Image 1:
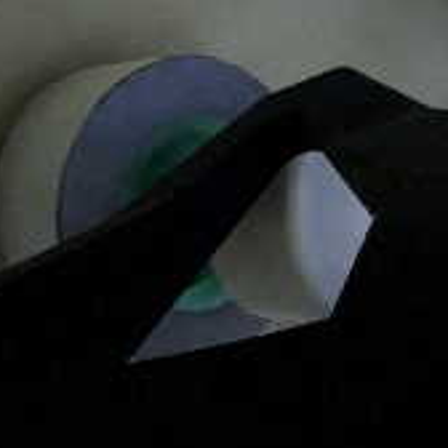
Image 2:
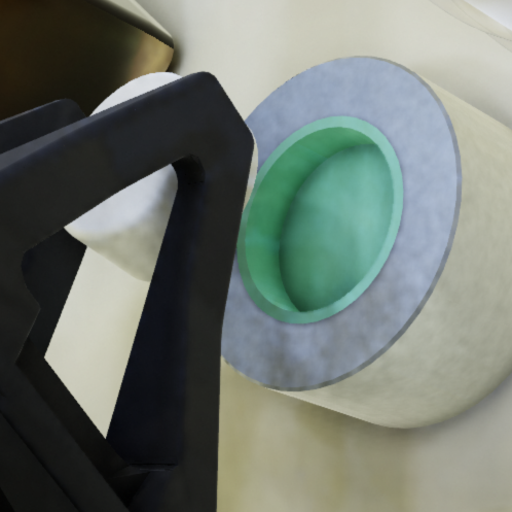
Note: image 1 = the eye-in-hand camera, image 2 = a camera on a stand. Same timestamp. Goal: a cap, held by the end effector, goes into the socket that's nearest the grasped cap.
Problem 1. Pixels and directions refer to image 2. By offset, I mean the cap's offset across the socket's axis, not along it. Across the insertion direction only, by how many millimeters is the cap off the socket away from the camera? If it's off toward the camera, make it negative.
+3.9 mm
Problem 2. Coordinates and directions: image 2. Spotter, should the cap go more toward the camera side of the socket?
Yes
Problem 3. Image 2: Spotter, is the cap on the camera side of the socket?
No
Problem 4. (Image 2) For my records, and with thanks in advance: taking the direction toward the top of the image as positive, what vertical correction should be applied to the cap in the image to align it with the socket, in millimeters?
+5.6 mm
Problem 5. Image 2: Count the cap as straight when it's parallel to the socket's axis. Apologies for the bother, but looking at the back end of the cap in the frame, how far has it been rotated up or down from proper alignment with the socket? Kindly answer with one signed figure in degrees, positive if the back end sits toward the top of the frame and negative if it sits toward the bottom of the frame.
+10°
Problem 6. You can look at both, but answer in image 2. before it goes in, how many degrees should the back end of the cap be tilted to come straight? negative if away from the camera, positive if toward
+5°
